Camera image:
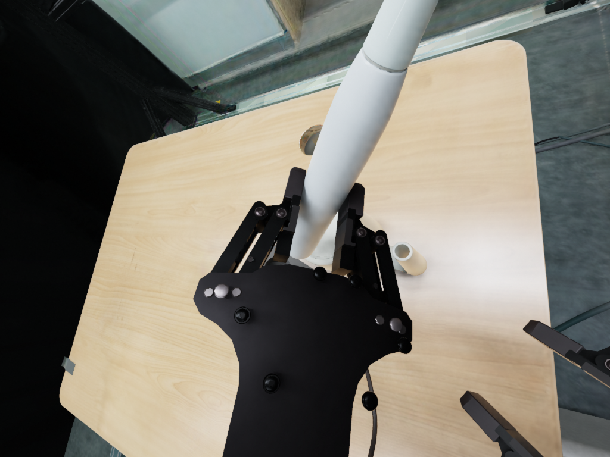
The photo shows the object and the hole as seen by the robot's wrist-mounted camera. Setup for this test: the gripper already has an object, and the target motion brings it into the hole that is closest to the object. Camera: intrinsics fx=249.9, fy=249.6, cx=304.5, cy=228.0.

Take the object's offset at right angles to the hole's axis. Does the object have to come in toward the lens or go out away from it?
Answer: out
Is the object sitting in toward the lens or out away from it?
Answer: in
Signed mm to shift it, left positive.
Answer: 9.8 mm
